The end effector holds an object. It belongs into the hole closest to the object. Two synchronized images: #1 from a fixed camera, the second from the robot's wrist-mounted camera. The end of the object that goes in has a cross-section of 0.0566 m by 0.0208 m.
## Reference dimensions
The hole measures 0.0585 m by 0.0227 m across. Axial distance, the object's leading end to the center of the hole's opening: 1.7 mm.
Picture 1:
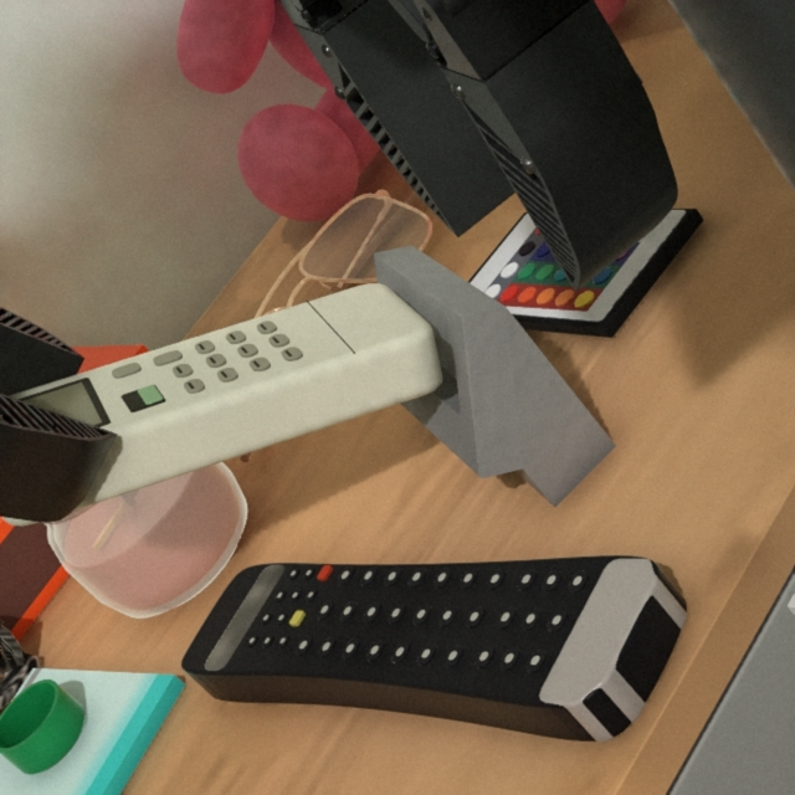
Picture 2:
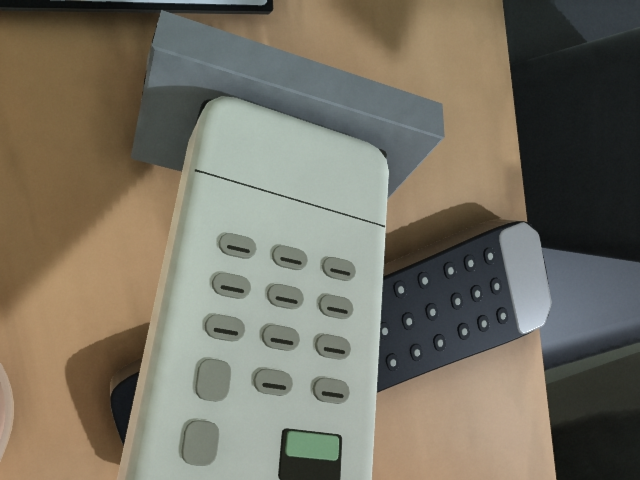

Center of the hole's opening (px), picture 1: [425, 355]
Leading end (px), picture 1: [415, 330]
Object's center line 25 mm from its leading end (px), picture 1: [341, 354]
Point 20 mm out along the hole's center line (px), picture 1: [365, 368]
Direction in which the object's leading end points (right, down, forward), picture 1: [0.92, -0.31, 0.23]
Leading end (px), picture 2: [292, 134]
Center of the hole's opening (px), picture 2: [289, 147]
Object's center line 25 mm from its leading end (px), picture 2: [282, 209]
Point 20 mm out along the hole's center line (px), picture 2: [284, 201]
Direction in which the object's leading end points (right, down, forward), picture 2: [0.09, -0.91, 0.41]
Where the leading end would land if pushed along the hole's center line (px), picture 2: [292, 129]
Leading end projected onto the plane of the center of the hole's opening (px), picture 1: [420, 329]
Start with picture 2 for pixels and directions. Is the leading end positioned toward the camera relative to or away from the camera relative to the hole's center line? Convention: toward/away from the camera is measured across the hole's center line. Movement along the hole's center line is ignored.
Toward
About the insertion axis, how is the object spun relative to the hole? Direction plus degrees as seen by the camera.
CW 3°
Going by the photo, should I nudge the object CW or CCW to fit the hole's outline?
Nudge it 3° CCW.
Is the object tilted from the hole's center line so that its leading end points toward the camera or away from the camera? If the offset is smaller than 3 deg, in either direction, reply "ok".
Toward
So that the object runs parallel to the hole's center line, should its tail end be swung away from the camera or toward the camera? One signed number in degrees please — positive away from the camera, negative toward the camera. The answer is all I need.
-6
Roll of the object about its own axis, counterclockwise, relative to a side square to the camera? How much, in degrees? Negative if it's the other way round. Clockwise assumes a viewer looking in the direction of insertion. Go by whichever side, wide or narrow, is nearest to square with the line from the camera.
-17
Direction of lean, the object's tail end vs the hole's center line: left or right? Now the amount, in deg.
Left, 1 deg
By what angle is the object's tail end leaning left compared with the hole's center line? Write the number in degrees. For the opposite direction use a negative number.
1
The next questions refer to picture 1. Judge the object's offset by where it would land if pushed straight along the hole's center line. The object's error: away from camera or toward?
Toward the camera.
